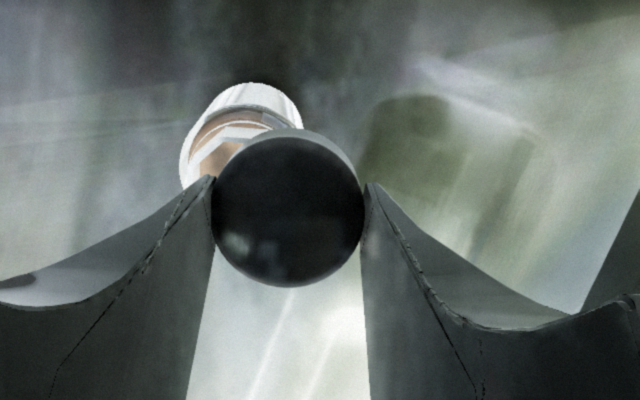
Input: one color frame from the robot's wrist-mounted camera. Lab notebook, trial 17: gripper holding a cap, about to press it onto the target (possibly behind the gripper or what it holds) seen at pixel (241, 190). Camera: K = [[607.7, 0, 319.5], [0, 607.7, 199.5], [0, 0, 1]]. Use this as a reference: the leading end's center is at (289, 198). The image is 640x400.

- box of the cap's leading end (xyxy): [219, 127, 360, 264]
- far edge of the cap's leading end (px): (286, 265)
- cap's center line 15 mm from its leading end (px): (287, 212)
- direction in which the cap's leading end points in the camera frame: [-0.01, -0.22, 0.97]
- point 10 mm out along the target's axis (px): (239, 200)
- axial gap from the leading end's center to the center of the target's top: 8.5 mm
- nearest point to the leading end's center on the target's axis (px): (239, 199)
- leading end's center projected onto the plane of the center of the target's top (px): (288, 189)

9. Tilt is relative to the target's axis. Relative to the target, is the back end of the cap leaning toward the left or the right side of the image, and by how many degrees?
Toward the left side, 4 degrees

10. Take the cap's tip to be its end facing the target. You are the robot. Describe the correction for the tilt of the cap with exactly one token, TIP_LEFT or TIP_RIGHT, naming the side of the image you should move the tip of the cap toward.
TIP_LEFT

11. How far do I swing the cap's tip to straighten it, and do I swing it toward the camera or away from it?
4°, toward the camera

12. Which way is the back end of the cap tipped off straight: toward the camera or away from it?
The back end is tipped toward the camera.

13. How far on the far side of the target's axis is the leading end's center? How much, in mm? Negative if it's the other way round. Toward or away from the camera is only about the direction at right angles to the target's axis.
-0.9

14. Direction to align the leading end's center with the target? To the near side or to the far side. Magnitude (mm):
far side, 0.9 mm
